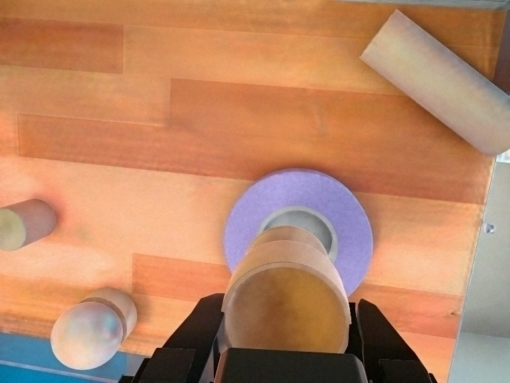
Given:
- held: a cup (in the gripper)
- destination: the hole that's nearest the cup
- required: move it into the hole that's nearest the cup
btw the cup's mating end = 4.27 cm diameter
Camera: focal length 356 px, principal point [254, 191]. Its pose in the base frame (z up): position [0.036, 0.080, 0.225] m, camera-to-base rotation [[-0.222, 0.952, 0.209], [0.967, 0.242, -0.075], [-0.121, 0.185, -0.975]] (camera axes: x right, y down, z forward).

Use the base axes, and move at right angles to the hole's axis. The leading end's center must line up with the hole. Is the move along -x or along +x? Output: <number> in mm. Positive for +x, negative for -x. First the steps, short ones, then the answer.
Move right ≈ 4.8 mm, along [-0.19, 0.98, 0.00]
Move to the far side ≈ 1.9 mm, along [0.98, 0.19, 0.00]
x: 4.8 × -0.19 + 1.9 × 0.98 = 1.0 mm
So: +1.0
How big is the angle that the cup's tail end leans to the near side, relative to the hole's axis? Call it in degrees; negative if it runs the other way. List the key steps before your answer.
Leading end at [286, 266]
50 mm back along its center line: [284, 316]
If it were straight, that would be at [281, 319]
The difference has a component of 3.3 px to the near side
At about 2.5 px/mm, that's 3.3 / 2.5 = 1.3 mm
Its tail end leans asin(1.3 / 50) = 1° that way, so its leading end points to the far side
So: +1
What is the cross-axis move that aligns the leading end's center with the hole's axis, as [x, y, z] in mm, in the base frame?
[1.0, 5.1, 0.0]
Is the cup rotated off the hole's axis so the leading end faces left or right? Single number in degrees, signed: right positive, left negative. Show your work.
Leading end at [286, 266]
50 mm back along its center line: [284, 316]
If it were straight, that would be at [281, 319]
The difference has a component of 3.5 px right
At about 2.75 px/mm, that's 3.5 / 2.75 = 1.3 mm
Its tail end leans asin(1.3 / 50) = 1° that way, so its leading end points left
So: -1
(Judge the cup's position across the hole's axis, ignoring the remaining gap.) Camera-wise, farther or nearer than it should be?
Nearer
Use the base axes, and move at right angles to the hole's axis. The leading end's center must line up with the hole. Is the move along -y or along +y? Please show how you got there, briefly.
Move right ≈ 4.8 mm, along [-0.19, 0.98, 0.00]
Move to the far side ≈ 1.9 mm, along [0.98, 0.19, 0.00]
y: 4.8 × 0.98 + 1.9 × 0.19 = 5.1 mm
So: +y
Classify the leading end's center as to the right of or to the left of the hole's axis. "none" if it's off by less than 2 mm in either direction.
Left
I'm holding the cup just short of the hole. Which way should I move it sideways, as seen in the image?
Right.
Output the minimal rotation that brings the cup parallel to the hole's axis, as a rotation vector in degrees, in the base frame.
[1, 2, 0]
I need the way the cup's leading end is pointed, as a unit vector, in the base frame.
[0.03, -0.02, -1.00]
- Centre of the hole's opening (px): [296, 245]
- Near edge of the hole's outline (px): [298, 210]
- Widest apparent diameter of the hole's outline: 74 px
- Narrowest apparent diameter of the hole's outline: 70 px
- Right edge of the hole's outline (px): [333, 248]
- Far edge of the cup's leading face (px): [284, 306]
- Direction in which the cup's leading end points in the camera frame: [0.10, -0.16, 0.98]
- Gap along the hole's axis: 37.5 mm
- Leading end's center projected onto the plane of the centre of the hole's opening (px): [288, 242]
